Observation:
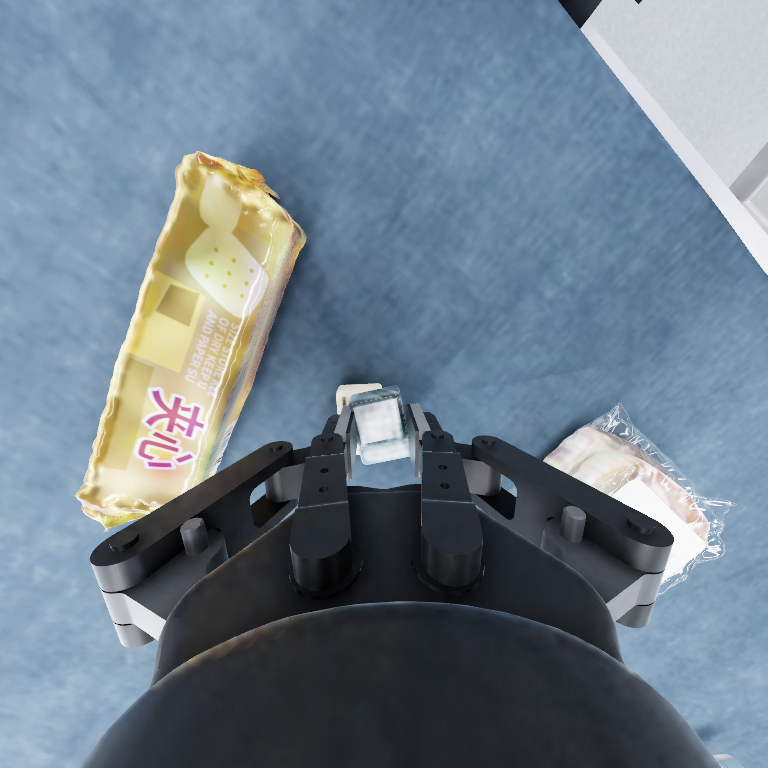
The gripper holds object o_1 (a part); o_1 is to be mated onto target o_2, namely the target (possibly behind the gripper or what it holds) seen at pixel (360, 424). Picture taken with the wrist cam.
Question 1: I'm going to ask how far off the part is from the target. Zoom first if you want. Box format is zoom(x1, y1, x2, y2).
zoom(300, 330, 440, 470)
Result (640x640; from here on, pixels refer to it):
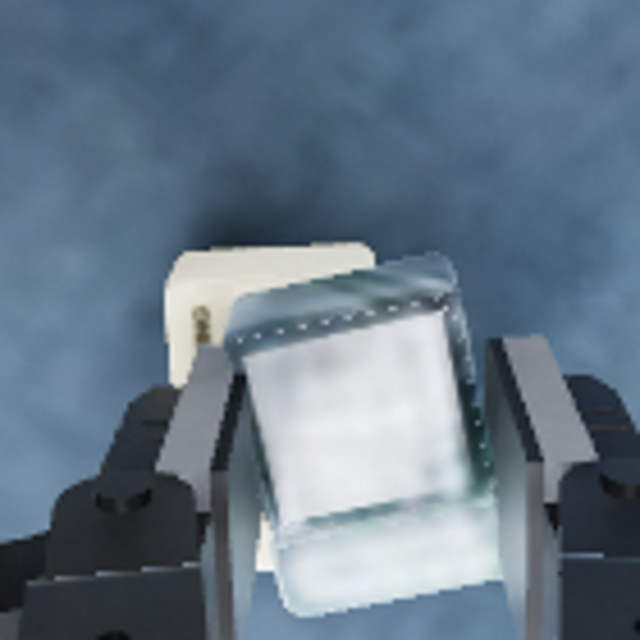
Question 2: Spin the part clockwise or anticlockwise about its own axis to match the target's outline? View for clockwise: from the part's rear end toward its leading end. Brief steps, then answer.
Across its leading end, its midline runs from [262, 427] to [478, 382]
Matched to the target, that would run from [259, 409] to [480, 400]
So it's rolled about 10° anticlockwise
Answer: Clockwise
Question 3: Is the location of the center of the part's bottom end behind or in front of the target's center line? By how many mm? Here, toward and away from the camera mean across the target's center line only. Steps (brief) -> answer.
Leading end at [369, 405], target at [278, 432]
Gap along the axis ≈ 2.7 mm
Pushed straight on, it lands at [369, 397]
Its miss has a component of 35.8 px toward the viewer
Scale that way ≈ 7.45 px/mm
Offset = 35.8 / 7.45 = 4.8 mm
Answer: 4.8 mm in front
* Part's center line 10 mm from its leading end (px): [370, 438]
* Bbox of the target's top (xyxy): [163, 276, 385, 578]
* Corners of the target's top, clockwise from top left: [163, 285], [373, 276], [385, 568], [187, 578]
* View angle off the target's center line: 23 degrees
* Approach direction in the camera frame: [-0.04, -0.27, 0.96]
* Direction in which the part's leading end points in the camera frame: [-0.02, -0.27, 0.96]
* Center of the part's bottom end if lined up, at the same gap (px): [277, 440]
